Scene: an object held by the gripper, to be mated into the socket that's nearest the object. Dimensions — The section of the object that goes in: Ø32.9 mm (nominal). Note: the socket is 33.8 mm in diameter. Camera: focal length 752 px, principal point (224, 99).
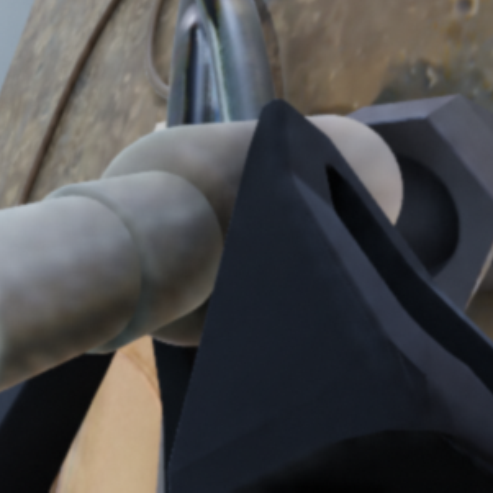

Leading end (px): (333, 186)
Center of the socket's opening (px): (387, 219)
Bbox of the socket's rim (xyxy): [322, 150, 458, 287]
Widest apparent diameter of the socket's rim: 146 px
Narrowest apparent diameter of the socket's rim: 127 px
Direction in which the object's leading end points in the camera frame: [0.45, 0.00, 0.89]
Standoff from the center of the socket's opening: 11.6 mm
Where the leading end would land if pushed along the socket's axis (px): (351, 174)
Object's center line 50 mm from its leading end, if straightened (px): (227, 258)
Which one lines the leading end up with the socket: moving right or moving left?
Right
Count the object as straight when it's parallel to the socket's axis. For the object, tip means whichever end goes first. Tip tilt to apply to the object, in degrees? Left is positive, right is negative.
-2°
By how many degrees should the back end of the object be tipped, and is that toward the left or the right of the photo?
2°, toward the left.
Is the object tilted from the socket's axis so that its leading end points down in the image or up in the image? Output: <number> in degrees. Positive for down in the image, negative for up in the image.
+9
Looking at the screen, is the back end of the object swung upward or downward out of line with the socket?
upward
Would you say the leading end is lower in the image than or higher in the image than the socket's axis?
Higher
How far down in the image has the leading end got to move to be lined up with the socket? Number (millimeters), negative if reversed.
+10.0
